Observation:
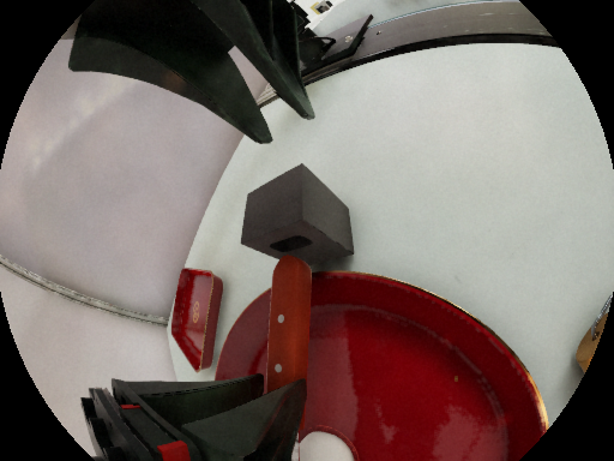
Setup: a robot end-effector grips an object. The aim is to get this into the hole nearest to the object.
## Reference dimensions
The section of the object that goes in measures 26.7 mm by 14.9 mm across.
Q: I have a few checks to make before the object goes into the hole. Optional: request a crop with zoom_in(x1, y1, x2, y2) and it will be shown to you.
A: zoom_in(150, 200, 380, 430)
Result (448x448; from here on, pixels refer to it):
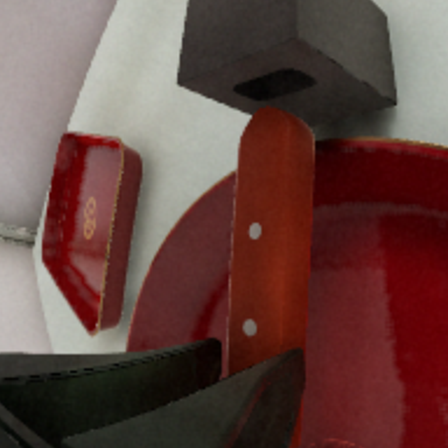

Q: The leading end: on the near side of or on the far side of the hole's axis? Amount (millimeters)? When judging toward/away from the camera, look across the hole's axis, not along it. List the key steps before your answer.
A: Leading end at (277, 114), hole at (273, 86)
Gap along the axis ≈ 7.5 mm
Pushed straight in, it lands at (277, 95)
Its miss has a component of 8.9 px to the far side
Scale that way ≈ 1.11 px/mm
Offset = 8.9 / 1.11 = 8.0 mm
Final answer: 8.0 mm to the far side

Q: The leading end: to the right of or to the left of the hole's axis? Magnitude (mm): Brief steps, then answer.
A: Leading end at (277, 114), hole at (273, 86)
Gap along the axis ≈ 7.5 mm
Pushed straight in, it lands at (277, 95)
Its miss has a component of 4.4 px right
Scale that way ≈ 2.81 px/mm
Offset = 4.4 / 2.81 = 1.6 mm
Final answer: 1.6 mm right

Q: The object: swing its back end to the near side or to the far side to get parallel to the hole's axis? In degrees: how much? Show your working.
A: If it were straight, the object would be seen about 70° from end-on
It's seen about 66° from end-on
Its back end leans 70 - 66 = 4° to the near side, so its leading end points to the far side
Final answer: 4 degrees to the far side

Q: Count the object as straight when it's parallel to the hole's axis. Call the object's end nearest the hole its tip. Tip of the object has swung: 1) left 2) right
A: 2

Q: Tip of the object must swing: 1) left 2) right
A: 1

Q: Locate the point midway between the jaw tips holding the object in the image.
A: (260, 385)

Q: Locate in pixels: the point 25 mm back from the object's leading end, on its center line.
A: (273, 182)

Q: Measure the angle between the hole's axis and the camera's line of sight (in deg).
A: 66

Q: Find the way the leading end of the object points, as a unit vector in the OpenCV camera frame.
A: [0.03, -0.85, 0.53]
